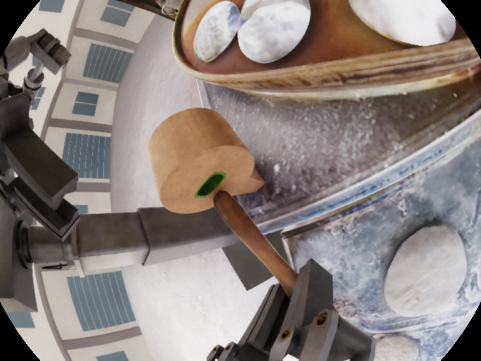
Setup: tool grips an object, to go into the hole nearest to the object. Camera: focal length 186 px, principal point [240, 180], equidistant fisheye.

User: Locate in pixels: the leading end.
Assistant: [216, 193]
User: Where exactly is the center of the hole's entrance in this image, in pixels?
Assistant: [210, 185]
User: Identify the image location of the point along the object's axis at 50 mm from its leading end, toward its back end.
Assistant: [256, 241]
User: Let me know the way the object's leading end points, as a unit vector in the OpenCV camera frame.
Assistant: [-0.63, -0.68, 0.38]
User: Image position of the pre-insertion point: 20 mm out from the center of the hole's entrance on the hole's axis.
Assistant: [221, 207]
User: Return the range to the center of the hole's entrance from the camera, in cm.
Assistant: 14.1 cm
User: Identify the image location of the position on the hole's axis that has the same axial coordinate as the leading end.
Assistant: [210, 186]
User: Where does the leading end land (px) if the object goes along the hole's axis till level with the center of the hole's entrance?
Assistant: [215, 192]
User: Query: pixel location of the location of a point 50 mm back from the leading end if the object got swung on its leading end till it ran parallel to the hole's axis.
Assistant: [245, 247]
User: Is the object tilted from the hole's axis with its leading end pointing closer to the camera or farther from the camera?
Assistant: Closer
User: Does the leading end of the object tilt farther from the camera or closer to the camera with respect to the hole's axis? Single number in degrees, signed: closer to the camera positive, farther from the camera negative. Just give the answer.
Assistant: 2.7
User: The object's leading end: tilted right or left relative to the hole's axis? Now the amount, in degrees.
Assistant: Left, 10.3°
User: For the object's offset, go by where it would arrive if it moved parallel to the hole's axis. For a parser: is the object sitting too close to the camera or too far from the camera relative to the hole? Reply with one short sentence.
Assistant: It is too far from the camera.
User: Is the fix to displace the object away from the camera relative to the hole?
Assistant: No
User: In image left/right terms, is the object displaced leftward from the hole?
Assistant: No
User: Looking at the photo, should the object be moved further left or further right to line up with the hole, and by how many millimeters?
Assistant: Further left, 1.4 mm
